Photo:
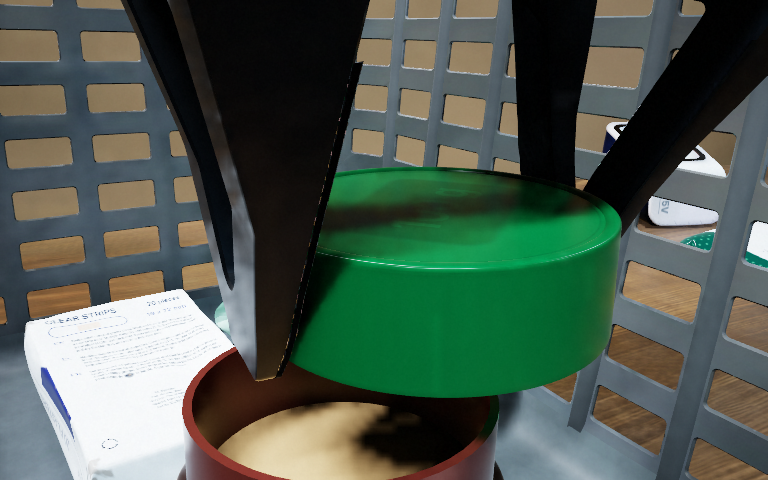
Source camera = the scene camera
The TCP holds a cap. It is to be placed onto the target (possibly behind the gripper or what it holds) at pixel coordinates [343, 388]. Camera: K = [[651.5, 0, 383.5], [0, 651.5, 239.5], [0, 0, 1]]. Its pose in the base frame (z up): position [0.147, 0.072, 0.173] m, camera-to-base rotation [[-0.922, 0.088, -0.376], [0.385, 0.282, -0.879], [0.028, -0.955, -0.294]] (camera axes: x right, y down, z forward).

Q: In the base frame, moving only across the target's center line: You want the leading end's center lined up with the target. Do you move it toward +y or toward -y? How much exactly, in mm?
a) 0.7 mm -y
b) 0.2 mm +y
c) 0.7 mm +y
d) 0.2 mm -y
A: c
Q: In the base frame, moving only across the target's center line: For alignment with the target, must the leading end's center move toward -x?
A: no
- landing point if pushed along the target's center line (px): (427, 371)
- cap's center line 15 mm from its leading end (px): (433, 231)
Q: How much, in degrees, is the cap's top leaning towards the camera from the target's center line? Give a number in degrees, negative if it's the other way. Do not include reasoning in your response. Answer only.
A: 1
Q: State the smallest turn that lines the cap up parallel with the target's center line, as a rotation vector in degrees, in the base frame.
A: [1, -2, 0]
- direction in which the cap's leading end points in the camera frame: [-0.01, 0.95, 0.32]
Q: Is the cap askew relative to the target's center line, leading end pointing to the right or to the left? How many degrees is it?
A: 1° right
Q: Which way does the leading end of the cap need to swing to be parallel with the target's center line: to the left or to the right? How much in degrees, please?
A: 1° left
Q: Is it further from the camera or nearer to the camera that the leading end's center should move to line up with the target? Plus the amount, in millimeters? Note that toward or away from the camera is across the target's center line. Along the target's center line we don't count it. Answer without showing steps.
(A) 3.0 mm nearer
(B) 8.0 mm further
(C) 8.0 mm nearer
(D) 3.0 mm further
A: C
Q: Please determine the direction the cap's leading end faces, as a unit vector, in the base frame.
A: [-0.03, -0.02, -1.00]
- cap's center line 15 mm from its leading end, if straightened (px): (434, 231)
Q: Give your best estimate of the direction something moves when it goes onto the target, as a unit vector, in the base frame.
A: [0.00, 0.00, -1.00]
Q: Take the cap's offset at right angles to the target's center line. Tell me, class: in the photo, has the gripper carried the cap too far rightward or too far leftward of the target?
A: It has carried it too far rightward.
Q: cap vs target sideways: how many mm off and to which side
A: 16.4 mm, right
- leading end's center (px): (430, 304)
